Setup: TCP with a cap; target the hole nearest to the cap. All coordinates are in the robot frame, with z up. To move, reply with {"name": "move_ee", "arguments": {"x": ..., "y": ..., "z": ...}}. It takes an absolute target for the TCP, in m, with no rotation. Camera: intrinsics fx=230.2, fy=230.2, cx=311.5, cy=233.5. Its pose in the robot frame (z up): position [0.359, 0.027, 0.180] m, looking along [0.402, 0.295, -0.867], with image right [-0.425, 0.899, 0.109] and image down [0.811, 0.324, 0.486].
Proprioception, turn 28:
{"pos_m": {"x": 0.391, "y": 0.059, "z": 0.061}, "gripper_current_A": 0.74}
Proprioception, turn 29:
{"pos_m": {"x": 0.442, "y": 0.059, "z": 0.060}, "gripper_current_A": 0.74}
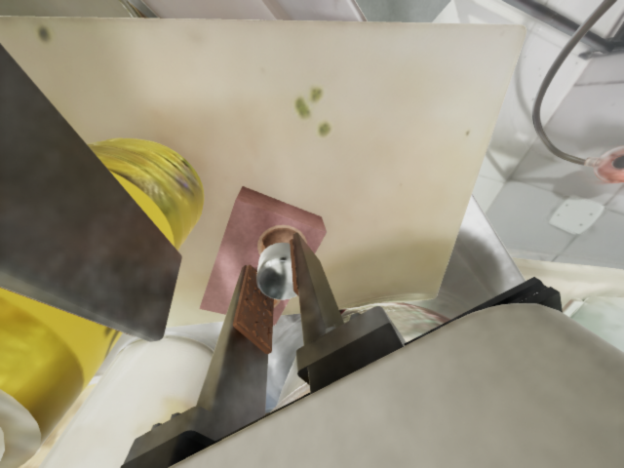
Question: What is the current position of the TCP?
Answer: {"x": 0.442, "y": 0.059, "z": 0.060}
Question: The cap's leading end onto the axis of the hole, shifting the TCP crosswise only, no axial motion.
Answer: {"name": "move_ee", "arguments": {"x": 0.440, "y": 0.058, "z": 0.060}}
